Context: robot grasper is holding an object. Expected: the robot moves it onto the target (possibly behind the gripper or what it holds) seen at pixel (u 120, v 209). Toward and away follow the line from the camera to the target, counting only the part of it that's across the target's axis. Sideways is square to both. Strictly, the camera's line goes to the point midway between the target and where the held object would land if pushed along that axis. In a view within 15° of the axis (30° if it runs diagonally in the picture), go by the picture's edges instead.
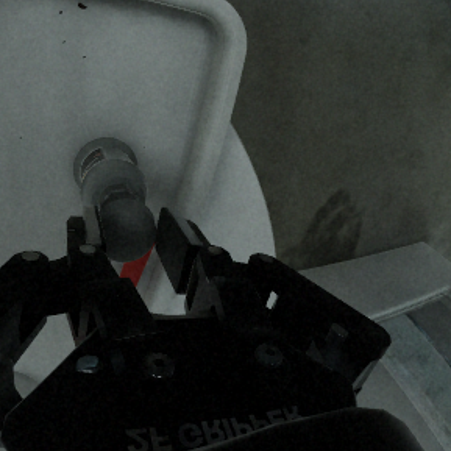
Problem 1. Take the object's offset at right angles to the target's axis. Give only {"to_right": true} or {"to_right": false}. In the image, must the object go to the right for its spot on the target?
{"to_right": true}
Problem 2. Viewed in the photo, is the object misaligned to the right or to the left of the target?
Left
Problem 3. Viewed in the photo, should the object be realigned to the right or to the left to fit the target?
Right
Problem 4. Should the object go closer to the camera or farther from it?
Farther
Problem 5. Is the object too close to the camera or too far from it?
Too close
